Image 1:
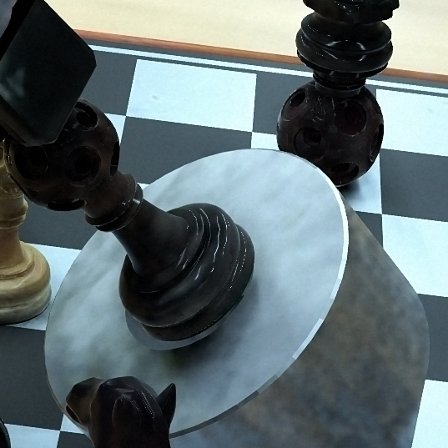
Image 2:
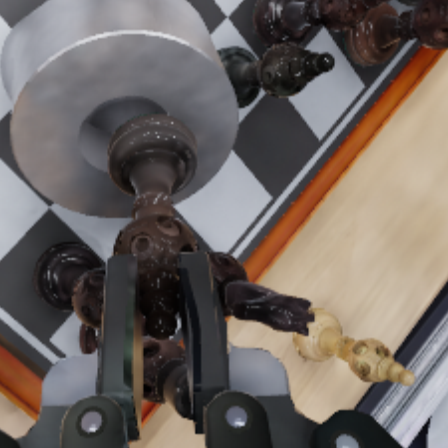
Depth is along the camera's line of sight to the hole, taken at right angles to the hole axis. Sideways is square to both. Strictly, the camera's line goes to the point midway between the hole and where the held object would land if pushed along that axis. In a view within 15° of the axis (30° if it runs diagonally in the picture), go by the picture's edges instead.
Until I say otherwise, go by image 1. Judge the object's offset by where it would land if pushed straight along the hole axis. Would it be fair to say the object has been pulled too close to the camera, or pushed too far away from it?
pulled
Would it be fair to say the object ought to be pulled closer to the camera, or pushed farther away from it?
pushed
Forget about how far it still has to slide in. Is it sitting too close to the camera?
Yes
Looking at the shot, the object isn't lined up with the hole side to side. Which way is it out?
Right
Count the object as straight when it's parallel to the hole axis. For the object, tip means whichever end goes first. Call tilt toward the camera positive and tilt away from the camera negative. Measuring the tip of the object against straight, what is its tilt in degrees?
+5.1°
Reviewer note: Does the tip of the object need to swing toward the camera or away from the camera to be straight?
The tip needs to swing 5.1° away from the camera.
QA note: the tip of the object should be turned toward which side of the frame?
Left
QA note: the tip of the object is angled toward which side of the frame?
Right
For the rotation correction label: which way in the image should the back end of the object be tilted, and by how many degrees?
Right, 3.1°
